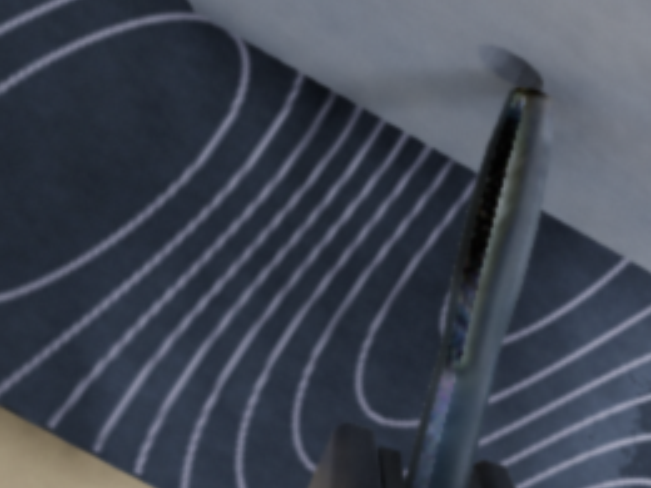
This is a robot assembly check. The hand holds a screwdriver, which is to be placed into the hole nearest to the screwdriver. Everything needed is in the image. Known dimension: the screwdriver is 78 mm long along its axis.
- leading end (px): x=532, y=98
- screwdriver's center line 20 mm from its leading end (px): x=483, y=285
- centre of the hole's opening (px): x=510, y=67
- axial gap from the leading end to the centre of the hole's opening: 2 mm
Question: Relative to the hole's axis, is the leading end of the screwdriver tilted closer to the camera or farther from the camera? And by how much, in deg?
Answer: 4 degrees farther
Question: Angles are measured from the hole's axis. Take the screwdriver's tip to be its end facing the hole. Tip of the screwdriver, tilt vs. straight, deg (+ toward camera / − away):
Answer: -4°
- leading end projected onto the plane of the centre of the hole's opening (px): x=541, y=82
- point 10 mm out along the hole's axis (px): x=462, y=148
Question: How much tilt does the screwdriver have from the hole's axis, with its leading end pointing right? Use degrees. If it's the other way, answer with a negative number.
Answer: -14
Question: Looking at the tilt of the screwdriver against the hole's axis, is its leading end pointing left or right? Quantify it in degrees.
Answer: 14 degrees left
